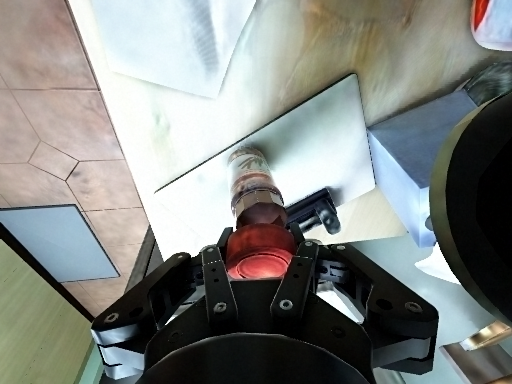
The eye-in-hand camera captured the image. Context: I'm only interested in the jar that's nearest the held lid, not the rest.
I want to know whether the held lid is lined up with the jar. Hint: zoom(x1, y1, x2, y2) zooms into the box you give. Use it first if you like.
zoom(180, 170, 310, 300)
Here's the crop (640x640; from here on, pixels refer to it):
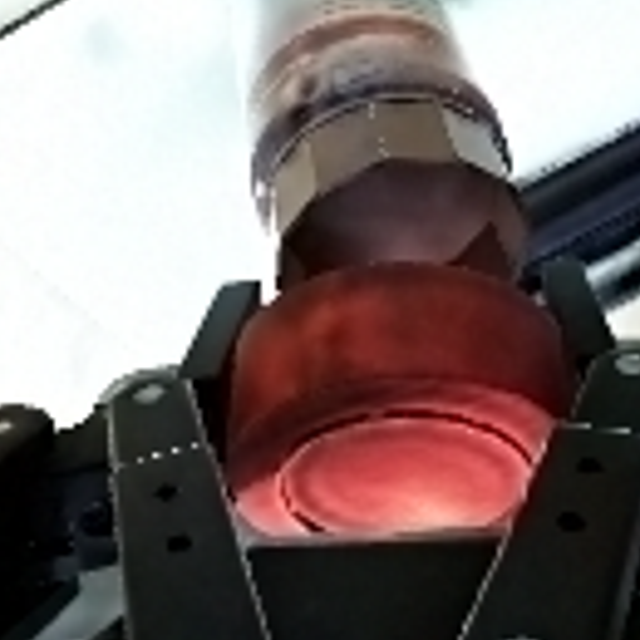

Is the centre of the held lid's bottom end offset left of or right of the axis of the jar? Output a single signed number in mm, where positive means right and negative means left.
-5.9

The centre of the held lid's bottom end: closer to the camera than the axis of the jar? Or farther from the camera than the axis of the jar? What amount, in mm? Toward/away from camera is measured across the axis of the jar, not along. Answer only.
Farther, 1.3 mm

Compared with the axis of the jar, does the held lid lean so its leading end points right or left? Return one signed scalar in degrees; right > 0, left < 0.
10

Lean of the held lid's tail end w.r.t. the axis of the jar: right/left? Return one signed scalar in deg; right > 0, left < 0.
-10
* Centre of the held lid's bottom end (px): [400, 372]
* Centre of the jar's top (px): [405, 258]
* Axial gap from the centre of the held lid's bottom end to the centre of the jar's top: 23.6 mm
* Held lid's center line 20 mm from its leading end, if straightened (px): [426, 479]
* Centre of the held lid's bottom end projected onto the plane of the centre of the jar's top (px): [375, 271]
